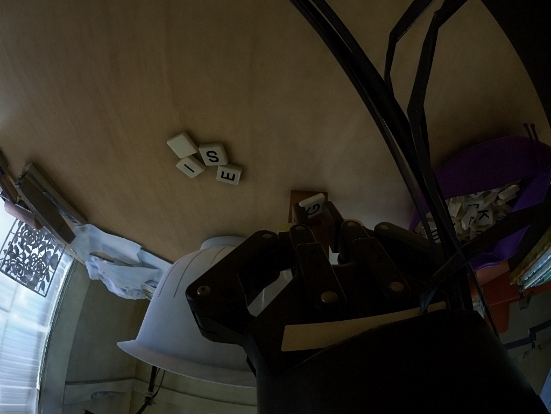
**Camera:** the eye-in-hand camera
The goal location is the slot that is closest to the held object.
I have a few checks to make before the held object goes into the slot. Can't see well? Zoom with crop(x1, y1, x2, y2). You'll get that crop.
crop(270, 150, 370, 250)
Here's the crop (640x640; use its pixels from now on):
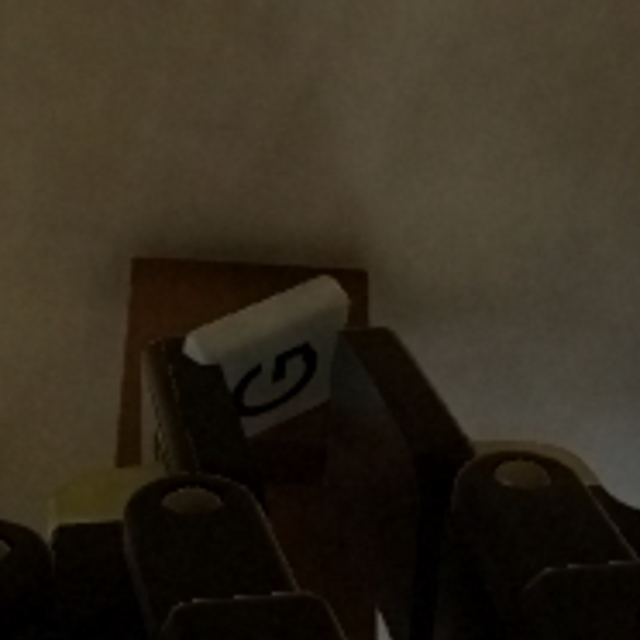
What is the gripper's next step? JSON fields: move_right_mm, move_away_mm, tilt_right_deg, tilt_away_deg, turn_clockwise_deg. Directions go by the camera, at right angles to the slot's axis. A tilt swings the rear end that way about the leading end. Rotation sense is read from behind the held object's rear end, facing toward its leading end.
{"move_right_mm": -0.4, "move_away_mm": 0.0, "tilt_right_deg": 1, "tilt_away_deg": -1, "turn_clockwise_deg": 32}
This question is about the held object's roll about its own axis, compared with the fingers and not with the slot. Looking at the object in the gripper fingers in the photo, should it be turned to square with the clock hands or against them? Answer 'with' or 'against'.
with
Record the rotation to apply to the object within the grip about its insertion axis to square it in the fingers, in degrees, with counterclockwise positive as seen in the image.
-23°
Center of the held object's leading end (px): (257, 417)
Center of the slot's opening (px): (247, 460)
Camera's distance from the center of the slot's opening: 18.7 cm
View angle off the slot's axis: 33 deg
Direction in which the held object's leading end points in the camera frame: [0.05, 0.61, 0.79]
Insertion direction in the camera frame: [0.04, 0.60, 0.80]
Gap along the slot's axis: 9 mm
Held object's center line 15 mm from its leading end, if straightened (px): (268, 340)
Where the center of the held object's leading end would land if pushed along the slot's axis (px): (251, 461)
